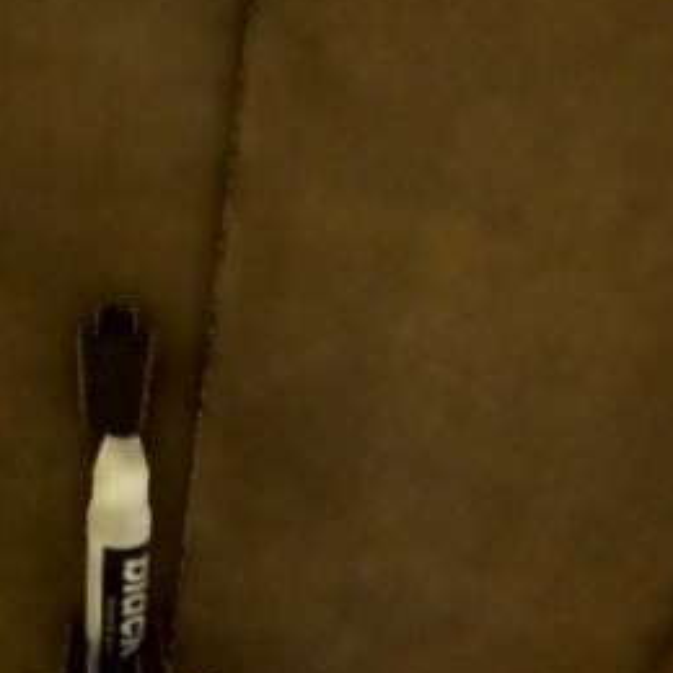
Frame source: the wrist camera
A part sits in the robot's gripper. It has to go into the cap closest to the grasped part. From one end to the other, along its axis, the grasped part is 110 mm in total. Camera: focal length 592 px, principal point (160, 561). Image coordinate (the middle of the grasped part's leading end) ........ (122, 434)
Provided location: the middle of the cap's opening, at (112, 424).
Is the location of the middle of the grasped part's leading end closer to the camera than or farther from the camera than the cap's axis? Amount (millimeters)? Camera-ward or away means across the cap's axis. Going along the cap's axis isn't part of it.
Can't tell exactly from this view: probably between 1.0 mm closer and 9.0 mm farther. A closer look or another angle would help.
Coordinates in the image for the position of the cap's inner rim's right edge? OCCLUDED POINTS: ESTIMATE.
(141, 426)
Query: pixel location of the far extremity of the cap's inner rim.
(113, 417)
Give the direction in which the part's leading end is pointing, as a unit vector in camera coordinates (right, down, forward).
[0.07, -0.87, -0.48]
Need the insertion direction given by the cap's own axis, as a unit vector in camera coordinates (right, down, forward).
[0.08, -0.88, -0.48]
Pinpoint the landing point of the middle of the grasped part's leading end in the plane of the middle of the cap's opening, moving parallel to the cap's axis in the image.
(122, 425)
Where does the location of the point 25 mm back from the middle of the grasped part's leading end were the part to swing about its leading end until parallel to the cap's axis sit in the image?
(118, 522)
